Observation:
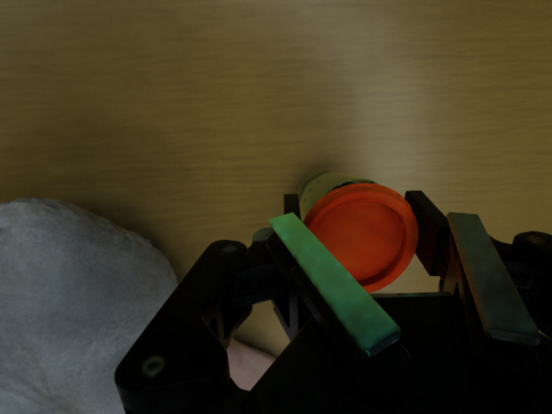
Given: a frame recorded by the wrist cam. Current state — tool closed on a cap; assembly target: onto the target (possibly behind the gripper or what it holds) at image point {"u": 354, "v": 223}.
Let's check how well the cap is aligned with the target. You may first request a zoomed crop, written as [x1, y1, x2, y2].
[210, 150, 420, 360]
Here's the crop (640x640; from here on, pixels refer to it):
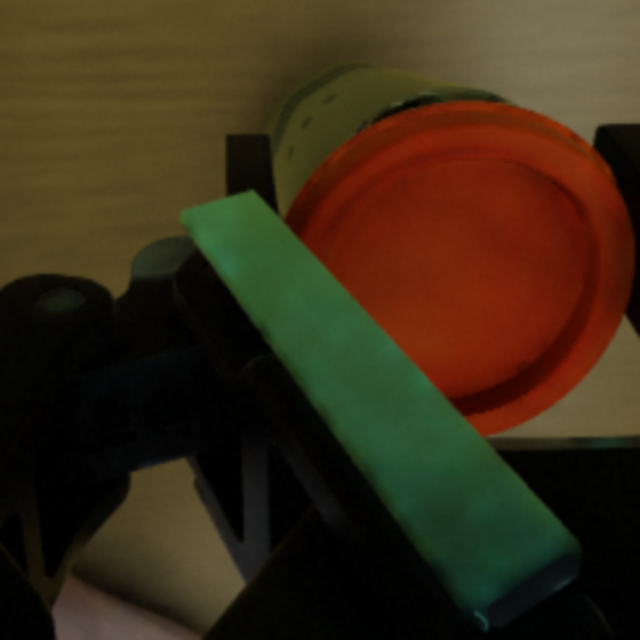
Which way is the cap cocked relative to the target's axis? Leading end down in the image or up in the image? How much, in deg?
7° up
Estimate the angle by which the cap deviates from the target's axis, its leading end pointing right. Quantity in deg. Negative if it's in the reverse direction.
5
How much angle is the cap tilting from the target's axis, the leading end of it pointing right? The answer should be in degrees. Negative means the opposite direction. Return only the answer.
5
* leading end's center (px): (448, 270)
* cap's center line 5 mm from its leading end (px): (456, 286)
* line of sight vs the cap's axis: 30°
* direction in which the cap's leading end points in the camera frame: [-0.02, -0.37, 0.93]
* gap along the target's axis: 22.9 mm
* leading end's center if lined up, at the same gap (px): (490, 268)
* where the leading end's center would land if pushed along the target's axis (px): (403, 224)
